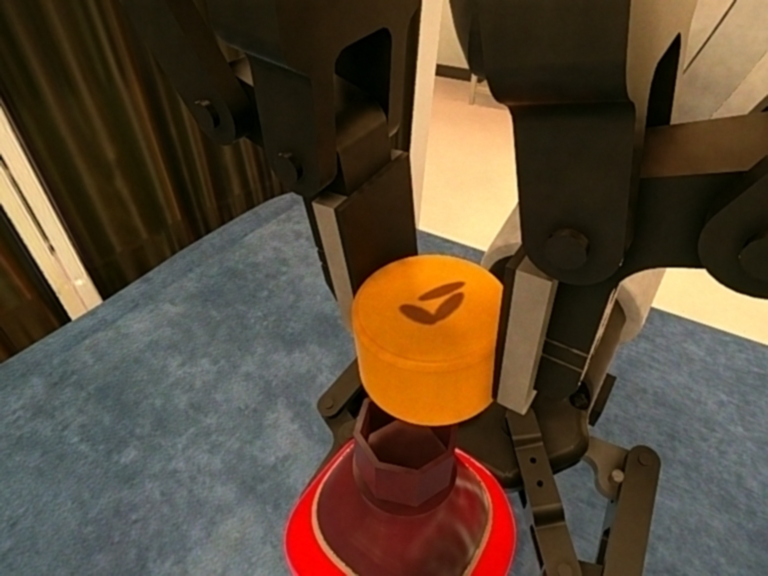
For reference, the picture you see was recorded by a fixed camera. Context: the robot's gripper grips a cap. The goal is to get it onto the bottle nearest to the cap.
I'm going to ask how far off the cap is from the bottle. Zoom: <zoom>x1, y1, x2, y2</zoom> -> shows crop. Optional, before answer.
<zoom>250, 220, 570, 540</zoom>
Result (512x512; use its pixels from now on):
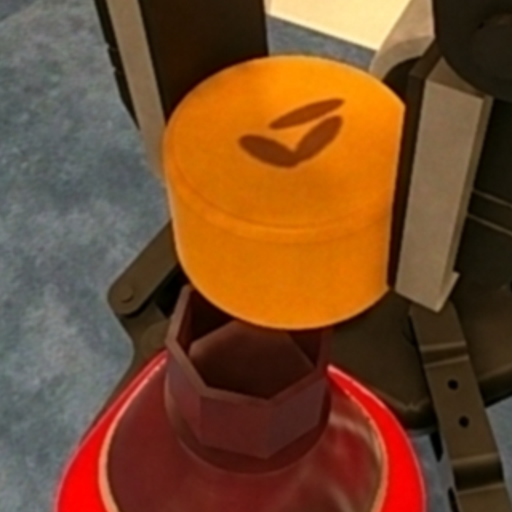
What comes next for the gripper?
Tilt the cap's top 3.9° right and 3.1° farther from the camera, pivoting on its lower end. Move the cap 4.2 mm left and 3.6 mm closer to the camera. Then guide it straight on.
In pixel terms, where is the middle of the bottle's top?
(251, 328)
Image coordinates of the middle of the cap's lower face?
(289, 227)
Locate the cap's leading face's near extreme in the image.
(284, 330)
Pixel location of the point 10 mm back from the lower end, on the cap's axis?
(289, 177)
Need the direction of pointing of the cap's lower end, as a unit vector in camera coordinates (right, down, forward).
[0.07, 0.73, 0.68]
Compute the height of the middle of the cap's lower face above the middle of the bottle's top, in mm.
18.7
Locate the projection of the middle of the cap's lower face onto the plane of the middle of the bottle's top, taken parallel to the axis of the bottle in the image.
(281, 311)
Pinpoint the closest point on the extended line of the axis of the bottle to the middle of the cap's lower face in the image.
(255, 245)
